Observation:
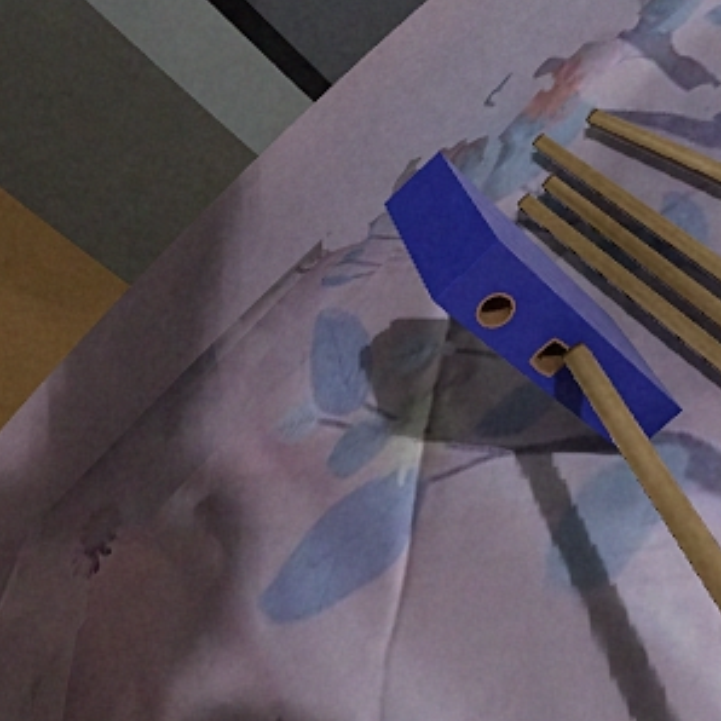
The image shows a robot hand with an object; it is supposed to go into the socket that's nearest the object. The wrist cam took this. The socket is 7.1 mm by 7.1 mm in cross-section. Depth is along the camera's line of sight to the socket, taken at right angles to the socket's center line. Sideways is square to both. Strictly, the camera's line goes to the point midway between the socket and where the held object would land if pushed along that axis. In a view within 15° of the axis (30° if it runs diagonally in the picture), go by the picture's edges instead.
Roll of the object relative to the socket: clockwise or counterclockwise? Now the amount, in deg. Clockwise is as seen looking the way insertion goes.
Hard to tell from this view: somewhere between 17.0° clockwise and 13.0° counterclockwise. A closer look or another angle would help.
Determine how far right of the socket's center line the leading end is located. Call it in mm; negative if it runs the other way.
4.9
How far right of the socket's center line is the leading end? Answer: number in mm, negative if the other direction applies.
4.9
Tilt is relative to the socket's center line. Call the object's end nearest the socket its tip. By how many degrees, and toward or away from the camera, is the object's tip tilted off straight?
4.4 degrees, away from the camera.
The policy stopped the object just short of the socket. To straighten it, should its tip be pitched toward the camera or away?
Its tip should be pitched toward the camera.
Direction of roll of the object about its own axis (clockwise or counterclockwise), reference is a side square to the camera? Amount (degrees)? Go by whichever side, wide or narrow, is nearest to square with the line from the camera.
Can't tell exactly from this view: probably between 4.0° clockwise and 26.0° counterclockwise. I'd look again from closer, or from another side.
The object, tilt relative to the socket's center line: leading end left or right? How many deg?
right, 1.4°
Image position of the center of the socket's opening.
(551, 357)
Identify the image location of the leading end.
(575, 353)
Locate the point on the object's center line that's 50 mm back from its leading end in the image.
(671, 503)
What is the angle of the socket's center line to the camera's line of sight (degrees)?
43.7°
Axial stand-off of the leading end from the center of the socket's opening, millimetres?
2.6 mm
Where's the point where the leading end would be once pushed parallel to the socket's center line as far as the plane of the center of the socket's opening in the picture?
(571, 346)
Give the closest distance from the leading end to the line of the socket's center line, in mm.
4.9 mm
